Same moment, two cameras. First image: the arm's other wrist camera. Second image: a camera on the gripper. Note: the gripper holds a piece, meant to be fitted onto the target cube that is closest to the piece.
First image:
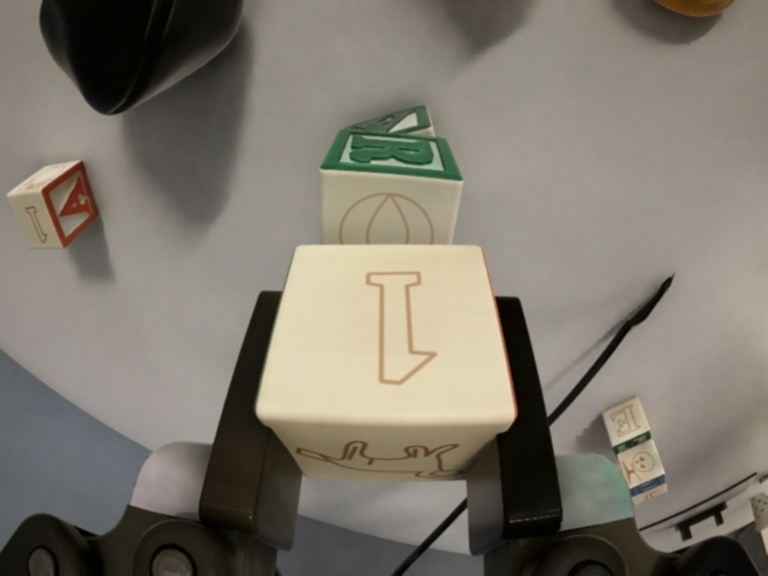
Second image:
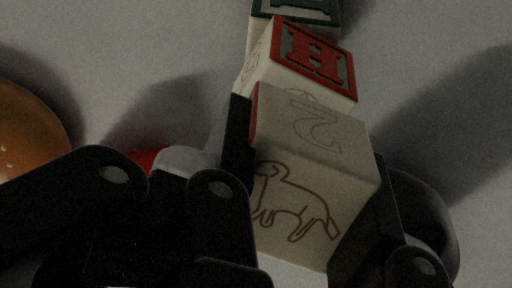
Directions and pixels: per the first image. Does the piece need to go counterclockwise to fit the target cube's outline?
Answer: No

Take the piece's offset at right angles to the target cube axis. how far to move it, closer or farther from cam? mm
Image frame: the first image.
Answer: closer, 3.2 mm

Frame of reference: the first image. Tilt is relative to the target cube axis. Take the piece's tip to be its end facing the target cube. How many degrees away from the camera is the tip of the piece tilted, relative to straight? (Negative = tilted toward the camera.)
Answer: -8°

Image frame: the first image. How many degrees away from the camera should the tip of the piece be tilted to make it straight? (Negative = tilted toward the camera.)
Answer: 8°

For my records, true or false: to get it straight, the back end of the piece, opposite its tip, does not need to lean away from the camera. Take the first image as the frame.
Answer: True

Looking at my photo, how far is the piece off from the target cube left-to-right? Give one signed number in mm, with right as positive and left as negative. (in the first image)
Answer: +1.3 mm

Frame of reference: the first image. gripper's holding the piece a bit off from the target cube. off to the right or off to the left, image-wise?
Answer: to the right

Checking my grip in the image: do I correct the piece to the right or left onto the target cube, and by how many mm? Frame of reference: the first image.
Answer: Left, 1.3 mm
